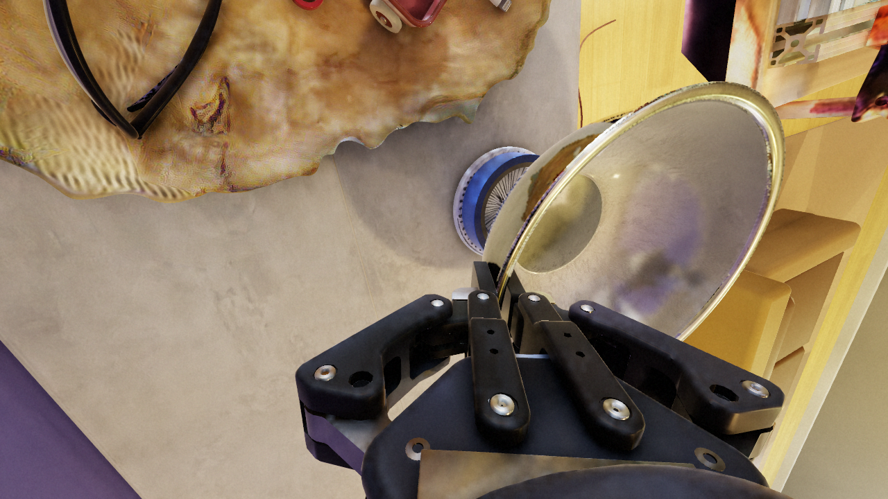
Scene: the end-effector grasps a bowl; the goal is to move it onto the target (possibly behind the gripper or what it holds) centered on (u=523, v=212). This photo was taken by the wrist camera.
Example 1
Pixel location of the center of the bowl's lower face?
(557, 226)
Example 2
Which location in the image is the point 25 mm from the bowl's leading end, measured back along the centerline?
(580, 240)
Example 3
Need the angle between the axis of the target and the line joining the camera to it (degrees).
38
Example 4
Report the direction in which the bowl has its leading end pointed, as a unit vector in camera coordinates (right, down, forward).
[-0.36, -0.46, 0.81]
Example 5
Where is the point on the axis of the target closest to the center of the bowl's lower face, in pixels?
(553, 224)
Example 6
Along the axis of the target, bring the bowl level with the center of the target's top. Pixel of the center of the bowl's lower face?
(527, 214)
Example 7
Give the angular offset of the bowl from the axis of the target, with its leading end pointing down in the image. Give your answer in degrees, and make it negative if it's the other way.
-7
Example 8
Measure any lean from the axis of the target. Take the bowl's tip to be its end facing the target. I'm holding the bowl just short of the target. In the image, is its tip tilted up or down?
Up
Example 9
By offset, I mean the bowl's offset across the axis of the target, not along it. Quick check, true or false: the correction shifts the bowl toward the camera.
True
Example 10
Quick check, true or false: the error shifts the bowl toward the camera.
False
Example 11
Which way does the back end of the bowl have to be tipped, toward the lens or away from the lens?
Toward the lens
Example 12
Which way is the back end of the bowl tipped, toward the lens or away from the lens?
Away from the lens
